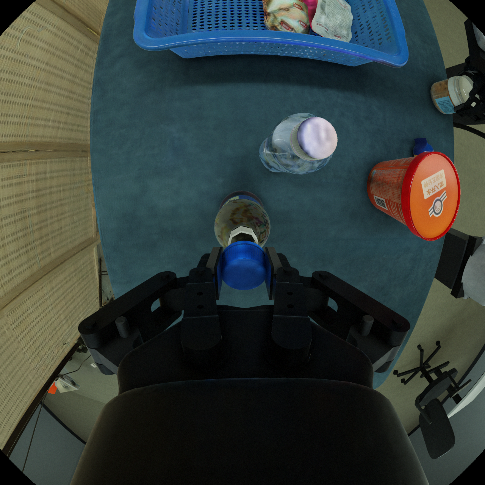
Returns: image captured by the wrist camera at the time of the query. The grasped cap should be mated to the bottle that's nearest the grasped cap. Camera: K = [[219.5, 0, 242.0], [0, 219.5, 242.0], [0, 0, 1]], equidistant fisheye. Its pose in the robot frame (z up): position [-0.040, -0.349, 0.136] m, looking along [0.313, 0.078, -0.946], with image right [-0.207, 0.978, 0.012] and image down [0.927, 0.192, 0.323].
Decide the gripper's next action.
Tilt the grasped cap's rear end 17° toward the viewer, pivoting on its leading end. Then slide it straight on.

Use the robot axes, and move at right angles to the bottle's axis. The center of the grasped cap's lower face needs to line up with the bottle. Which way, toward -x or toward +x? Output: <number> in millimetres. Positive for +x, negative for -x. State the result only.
0.1

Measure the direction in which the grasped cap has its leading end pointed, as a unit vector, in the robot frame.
[-0.29, -0.07, -0.96]

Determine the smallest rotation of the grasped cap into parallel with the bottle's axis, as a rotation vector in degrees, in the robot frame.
[4, -17, 0]
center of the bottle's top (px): (242, 245)
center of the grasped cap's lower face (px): (243, 258)
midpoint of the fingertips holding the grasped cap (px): (243, 262)
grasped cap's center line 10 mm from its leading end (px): (243, 267)
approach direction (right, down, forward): [-0.01, -0.32, 0.95]
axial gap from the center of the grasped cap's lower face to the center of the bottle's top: 27.3 mm
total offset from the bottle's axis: 0.2 mm
